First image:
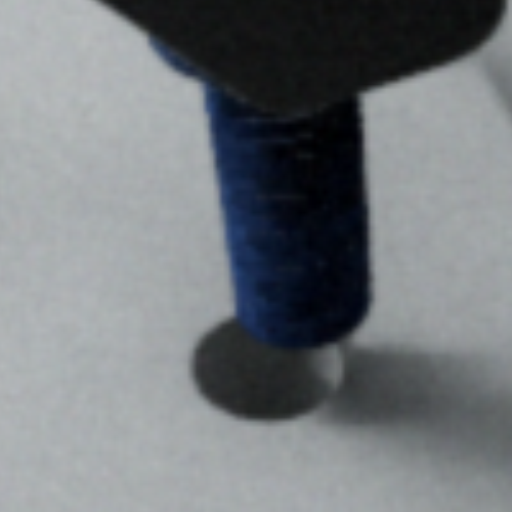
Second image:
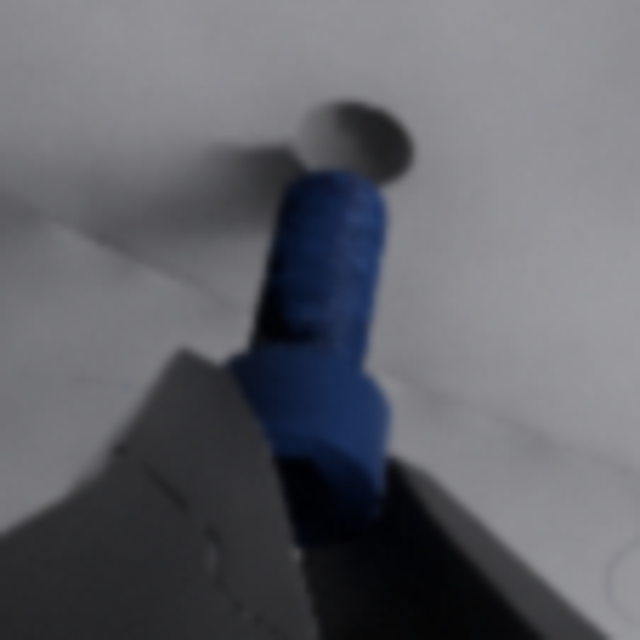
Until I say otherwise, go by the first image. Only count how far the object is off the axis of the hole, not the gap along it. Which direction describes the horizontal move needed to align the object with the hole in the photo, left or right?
Left
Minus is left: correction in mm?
-2 mm
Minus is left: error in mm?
2 mm
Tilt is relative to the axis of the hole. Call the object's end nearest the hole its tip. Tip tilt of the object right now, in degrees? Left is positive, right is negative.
-4.3°
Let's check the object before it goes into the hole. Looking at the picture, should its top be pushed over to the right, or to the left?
Right
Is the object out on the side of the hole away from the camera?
Yes
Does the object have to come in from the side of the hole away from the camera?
Yes
